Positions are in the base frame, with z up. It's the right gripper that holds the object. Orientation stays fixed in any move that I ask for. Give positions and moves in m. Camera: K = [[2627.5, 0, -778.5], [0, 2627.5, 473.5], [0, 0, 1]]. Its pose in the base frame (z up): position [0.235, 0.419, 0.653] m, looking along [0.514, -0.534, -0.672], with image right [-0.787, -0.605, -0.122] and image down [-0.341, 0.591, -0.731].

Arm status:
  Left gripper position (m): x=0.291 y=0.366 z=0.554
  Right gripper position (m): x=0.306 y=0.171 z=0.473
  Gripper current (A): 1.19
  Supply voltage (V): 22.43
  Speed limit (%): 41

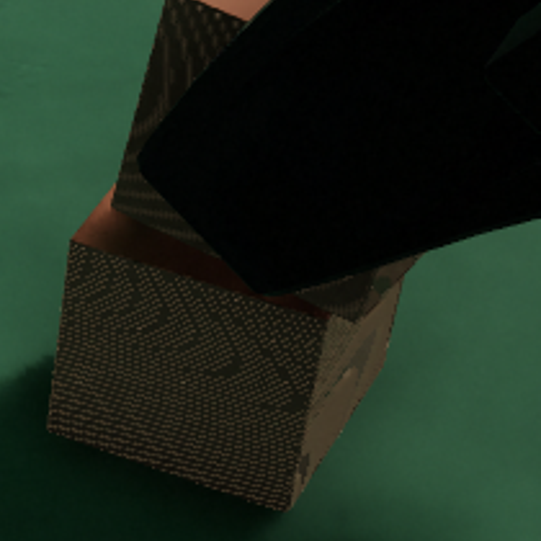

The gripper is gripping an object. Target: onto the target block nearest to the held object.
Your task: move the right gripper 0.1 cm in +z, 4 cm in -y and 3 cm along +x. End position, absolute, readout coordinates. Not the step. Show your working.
Now at x=0.306 y=0.171 z=0.473
Move by x=0.030 y=-0.040 z=0.001
x: 0.306 + 0.030 = 0.336
y: 0.171 - 0.040 = 0.131
z: 0.473 + 0.001 = 0.474
Answer: x=0.336 y=0.131 z=0.474
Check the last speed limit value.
41%
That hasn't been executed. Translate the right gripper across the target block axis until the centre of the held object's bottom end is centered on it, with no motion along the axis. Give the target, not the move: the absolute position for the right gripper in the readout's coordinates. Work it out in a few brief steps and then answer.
Now at x=0.306 y=0.171 z=0.473
Move by x=0.006 y=-0.002 z=0.000
x: 0.306 + 0.006 = 0.312
y: 0.171 - 0.002 = 0.169
z: 0.473 + 0.000 = 0.473
Answer: x=0.312 y=0.169 z=0.473
